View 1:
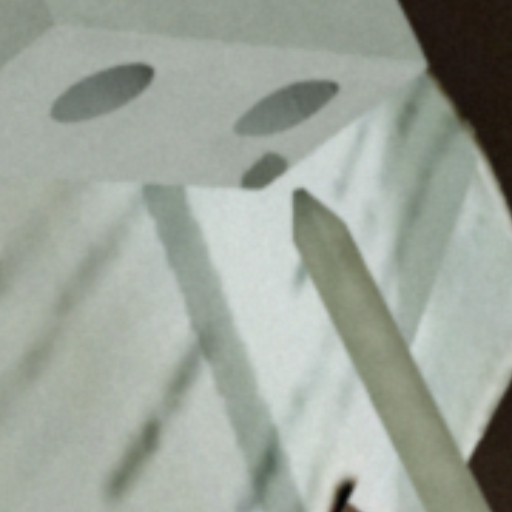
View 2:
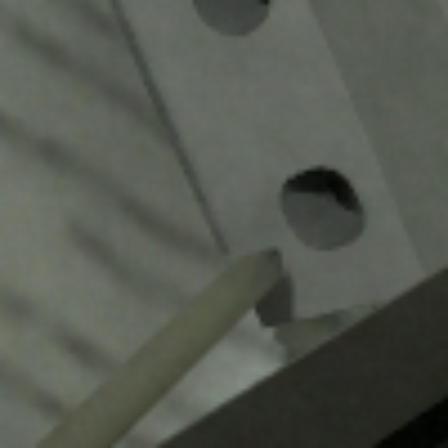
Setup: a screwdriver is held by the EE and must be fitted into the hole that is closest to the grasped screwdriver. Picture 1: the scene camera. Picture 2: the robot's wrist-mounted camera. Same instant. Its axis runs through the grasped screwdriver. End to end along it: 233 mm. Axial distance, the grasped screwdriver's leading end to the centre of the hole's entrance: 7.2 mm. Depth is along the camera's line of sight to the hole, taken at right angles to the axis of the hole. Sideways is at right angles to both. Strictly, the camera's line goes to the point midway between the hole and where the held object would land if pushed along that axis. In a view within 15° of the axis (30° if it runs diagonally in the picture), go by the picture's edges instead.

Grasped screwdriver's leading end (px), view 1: (297, 189)
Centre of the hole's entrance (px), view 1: (286, 108)
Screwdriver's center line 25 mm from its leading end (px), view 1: (403, 401)
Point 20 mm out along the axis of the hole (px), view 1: (365, 279)
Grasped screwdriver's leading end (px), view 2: (276, 251)
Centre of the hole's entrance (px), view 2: (322, 209)
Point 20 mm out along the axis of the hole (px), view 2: (252, 272)
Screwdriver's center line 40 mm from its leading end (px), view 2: (130, 393)
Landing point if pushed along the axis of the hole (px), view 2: (301, 229)
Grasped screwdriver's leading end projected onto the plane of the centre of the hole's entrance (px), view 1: (269, 129)

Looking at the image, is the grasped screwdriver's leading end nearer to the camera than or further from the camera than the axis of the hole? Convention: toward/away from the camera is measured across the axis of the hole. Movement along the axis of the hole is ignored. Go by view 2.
Further

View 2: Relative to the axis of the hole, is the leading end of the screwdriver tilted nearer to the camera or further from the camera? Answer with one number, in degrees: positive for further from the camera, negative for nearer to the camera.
1

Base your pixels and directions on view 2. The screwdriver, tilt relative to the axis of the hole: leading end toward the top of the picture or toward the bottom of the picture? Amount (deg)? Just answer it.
Up, 1°

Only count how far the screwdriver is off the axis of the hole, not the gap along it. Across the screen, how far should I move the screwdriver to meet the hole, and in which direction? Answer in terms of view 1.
2.4 mm to the right
